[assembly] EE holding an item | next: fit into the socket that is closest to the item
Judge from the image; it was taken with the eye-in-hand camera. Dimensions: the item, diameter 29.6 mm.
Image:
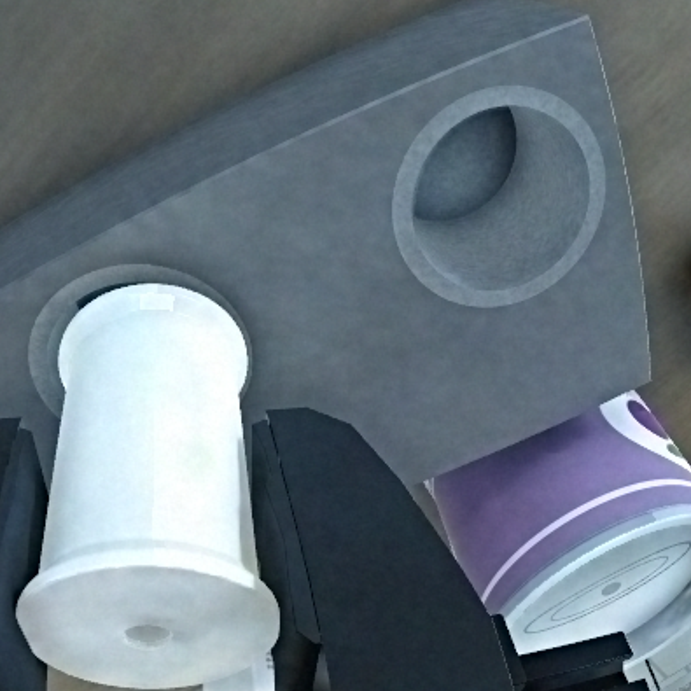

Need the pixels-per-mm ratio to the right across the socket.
6.1

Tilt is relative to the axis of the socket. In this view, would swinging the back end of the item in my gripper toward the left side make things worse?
No

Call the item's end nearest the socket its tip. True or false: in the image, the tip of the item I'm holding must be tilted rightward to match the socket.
True

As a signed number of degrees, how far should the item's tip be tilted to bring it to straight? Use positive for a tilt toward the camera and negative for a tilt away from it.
-5°

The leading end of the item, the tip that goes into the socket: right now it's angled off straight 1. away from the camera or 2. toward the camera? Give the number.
2

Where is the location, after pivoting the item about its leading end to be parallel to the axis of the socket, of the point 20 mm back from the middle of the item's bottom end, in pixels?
(147, 446)

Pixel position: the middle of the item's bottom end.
(152, 362)

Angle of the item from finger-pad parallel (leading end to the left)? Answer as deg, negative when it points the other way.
-1

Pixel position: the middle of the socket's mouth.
(139, 365)

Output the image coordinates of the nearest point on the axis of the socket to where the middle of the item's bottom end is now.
(138, 376)

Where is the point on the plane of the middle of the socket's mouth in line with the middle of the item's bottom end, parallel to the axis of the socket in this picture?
(153, 351)

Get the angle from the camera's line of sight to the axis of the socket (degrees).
35

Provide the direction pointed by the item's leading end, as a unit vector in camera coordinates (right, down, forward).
[-0.02, -0.65, 0.76]

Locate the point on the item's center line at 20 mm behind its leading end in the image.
(150, 454)

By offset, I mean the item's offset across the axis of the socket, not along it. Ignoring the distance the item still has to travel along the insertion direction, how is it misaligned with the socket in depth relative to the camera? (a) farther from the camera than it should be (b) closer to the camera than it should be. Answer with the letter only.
b
